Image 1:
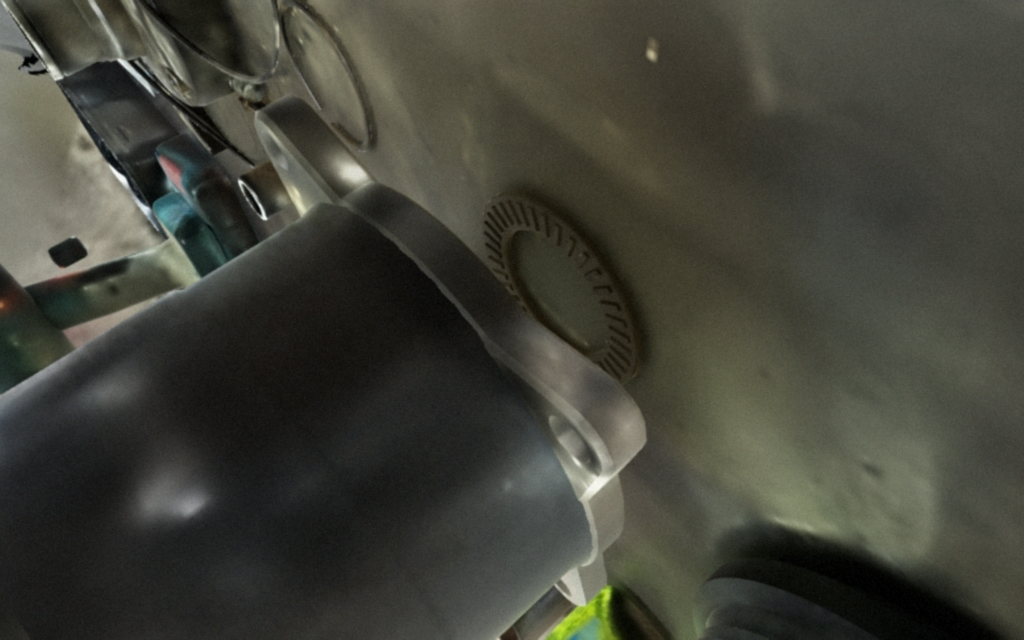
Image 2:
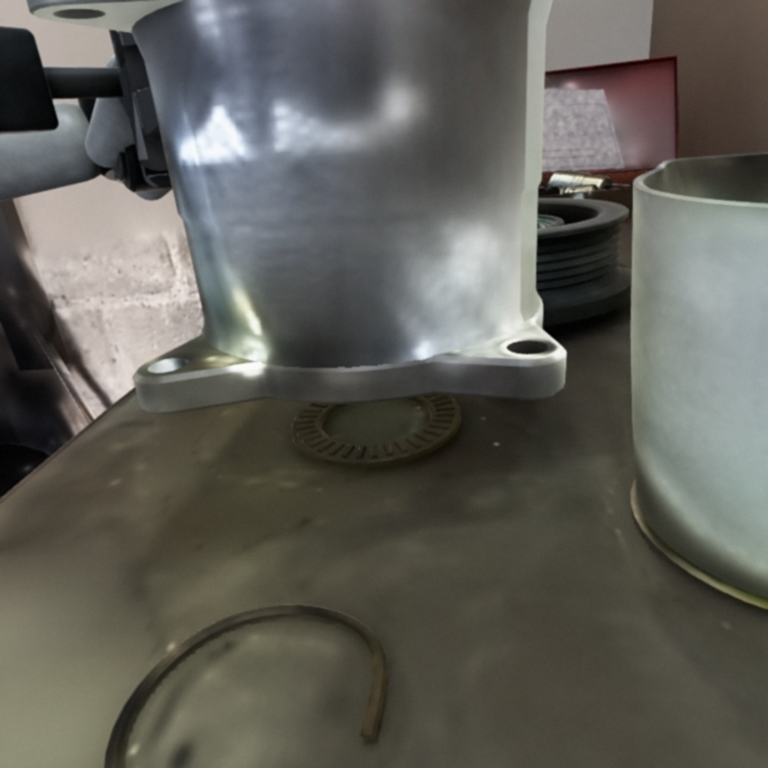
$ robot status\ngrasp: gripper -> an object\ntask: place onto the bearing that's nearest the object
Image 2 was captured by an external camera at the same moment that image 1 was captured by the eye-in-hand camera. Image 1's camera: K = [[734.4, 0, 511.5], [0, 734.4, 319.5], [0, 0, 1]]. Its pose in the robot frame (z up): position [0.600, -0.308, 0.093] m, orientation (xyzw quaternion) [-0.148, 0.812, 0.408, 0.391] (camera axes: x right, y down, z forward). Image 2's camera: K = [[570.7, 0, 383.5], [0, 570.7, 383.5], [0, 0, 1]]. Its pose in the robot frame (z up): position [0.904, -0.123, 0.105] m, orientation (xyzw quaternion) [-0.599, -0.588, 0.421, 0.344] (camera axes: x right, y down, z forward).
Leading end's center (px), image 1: (463, 361)
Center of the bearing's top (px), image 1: (551, 296)
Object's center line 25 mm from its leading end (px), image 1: (390, 416)
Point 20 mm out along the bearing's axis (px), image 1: (498, 334)
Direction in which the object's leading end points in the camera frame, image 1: [0.75, -0.56, 0.35]
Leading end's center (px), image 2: (372, 336)
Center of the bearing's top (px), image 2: (375, 413)
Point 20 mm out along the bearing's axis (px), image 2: (369, 366)
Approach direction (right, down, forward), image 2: [0.10, 0.91, 0.41]
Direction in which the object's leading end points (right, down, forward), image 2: [0.08, 0.91, 0.40]
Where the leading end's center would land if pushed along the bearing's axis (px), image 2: (381, 414)
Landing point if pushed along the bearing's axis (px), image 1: (548, 299)
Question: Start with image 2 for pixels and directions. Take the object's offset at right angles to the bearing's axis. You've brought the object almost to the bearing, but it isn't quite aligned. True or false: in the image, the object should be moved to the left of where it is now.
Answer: True
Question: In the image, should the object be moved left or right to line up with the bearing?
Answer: Left
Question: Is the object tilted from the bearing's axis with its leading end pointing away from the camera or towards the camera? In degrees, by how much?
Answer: 0.5 degrees towards
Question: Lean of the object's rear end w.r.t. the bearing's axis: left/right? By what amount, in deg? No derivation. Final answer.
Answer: 1.0 degrees right
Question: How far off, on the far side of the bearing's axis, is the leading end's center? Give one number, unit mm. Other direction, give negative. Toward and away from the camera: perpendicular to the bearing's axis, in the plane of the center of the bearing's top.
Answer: -1.6
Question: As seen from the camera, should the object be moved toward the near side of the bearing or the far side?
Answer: far
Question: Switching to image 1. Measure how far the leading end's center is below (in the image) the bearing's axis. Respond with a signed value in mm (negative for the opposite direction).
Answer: 0.4
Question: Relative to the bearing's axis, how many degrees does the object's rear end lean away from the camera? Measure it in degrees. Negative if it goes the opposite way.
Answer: 0.4
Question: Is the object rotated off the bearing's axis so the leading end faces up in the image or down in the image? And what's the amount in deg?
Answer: 1.1 degrees up
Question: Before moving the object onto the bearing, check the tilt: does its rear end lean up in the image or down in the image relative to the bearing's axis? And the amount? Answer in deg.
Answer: 1.1 degrees down
